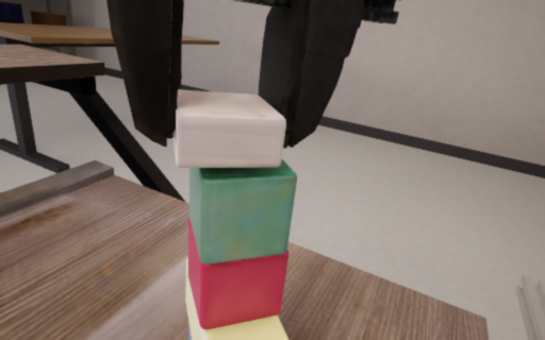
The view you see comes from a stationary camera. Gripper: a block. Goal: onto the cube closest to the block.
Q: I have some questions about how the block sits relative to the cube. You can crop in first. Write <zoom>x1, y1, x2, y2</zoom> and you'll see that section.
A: <zoom>130, 30, 360, 260</zoom>
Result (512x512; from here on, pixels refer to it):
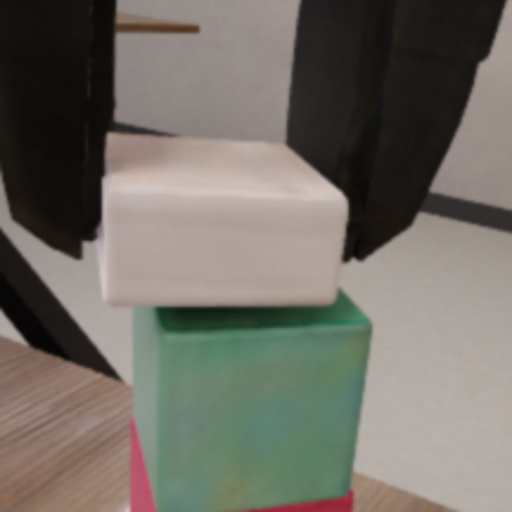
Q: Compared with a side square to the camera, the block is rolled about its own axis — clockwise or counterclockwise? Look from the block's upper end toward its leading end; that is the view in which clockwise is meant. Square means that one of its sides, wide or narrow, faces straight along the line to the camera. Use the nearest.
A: counterclockwise
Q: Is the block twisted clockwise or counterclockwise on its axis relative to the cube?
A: clockwise
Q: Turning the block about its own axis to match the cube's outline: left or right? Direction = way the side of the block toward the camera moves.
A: right
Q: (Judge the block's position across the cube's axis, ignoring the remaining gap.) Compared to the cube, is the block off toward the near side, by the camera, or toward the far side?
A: Toward the near side, 1.7 mm.
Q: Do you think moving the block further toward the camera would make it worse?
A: Yes
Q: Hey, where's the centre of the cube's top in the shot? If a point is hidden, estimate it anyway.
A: [247, 284]
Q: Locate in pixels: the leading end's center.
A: [205, 266]
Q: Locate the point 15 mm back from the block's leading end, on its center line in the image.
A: [212, 162]
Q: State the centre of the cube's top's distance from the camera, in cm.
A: 11.1 cm
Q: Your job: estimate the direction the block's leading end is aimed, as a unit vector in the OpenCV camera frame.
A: [-0.12, 0.91, 0.39]
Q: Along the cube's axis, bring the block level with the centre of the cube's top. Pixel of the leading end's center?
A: [204, 286]
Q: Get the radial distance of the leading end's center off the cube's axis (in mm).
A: 6.3 mm
